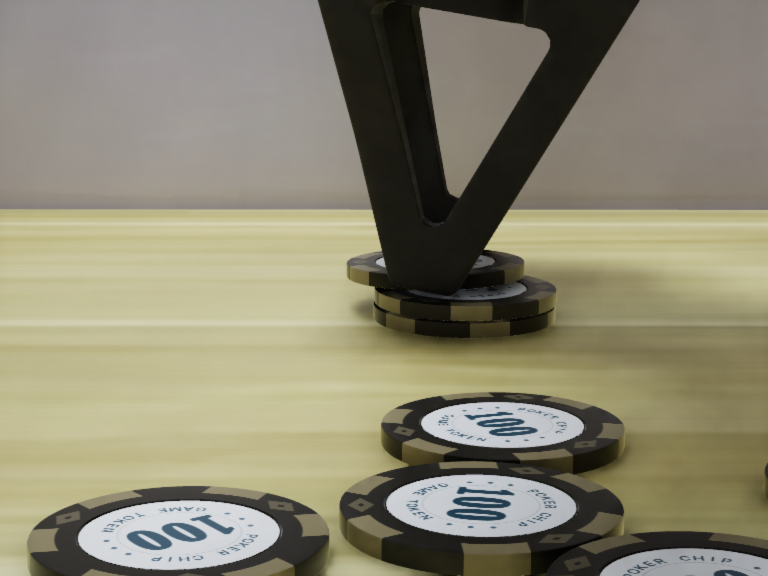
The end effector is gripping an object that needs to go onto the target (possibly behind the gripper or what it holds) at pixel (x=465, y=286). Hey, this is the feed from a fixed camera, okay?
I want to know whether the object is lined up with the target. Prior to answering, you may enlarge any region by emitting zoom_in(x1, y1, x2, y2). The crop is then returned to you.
zoom_in(200, 100, 630, 530)
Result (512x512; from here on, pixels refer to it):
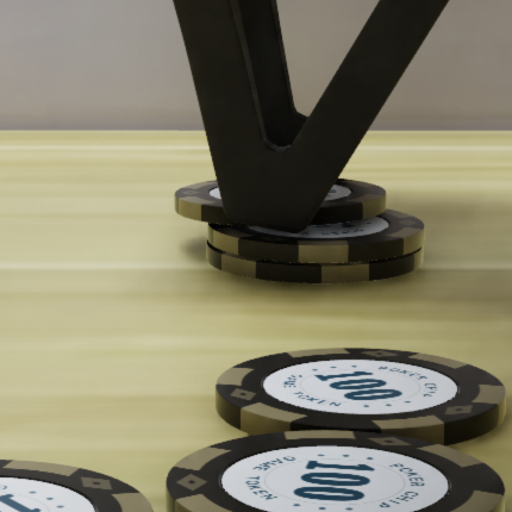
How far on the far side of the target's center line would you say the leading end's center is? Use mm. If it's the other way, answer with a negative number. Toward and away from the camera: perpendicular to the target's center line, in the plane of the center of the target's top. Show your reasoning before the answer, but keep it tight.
Leading end at (280,208), target at (315,222)
Gap along the axis ≈ 0.8 mm
Pushed straight on, it lands at (280,212)
Its miss has a component of 9.2 px farther from the camera
Scale that way ≈ 1.05 px/mm
Offset = 9.2 / 1.05 = 8.8 mm
So: 8.8
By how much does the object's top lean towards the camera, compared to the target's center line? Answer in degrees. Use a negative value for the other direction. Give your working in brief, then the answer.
If it were straight, the object would be seen about 79° from end-on
It's seen about 80° from end-on
Its top leans 80 - 79 = 1° farther from the camera, so its leading end points closer to the camera
So: -1
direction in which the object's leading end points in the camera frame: [0.01, 0.98, 0.17]
